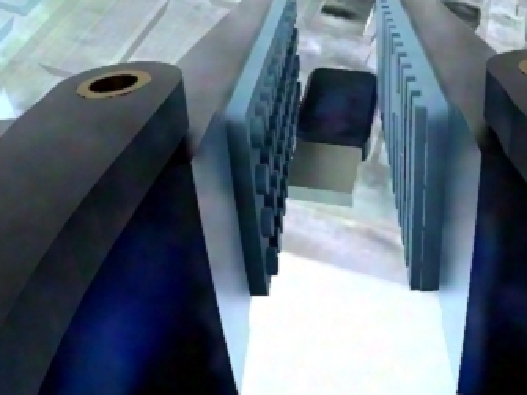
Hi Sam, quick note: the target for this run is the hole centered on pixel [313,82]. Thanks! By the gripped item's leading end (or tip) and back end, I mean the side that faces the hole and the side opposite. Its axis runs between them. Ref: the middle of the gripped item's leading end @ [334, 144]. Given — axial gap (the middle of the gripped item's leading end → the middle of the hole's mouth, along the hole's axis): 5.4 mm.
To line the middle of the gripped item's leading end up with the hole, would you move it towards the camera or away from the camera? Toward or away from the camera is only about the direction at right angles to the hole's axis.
away

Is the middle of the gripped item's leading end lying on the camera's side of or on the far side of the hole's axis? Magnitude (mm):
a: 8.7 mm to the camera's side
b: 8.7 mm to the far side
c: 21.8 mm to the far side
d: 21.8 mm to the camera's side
d

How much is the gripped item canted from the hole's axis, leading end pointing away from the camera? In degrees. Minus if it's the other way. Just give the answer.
2

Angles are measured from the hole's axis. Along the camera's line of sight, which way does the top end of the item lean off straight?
Toward the camera
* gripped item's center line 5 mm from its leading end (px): [333, 128]
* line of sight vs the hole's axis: 46 deg
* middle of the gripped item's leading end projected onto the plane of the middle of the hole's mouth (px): [331, 161]
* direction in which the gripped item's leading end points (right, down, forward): [-0.01, 0.62, 0.79]

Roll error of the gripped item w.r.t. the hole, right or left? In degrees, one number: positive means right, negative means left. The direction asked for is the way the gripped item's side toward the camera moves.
5

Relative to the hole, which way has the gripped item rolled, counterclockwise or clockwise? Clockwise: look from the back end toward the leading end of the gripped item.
counterclockwise
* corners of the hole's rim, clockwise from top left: [296, 26], [372, 47], [334, 150], [245, 124]

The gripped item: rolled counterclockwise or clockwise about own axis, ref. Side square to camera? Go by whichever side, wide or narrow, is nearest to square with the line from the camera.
clockwise

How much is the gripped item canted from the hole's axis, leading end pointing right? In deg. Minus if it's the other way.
9

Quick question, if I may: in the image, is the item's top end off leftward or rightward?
It is off 9° leftward.

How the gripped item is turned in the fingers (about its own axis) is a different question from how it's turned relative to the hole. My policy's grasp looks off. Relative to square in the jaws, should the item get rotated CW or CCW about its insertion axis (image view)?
CCW

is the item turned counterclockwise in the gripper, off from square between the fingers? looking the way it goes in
no
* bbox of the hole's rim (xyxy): [245, 26, 372, 150]
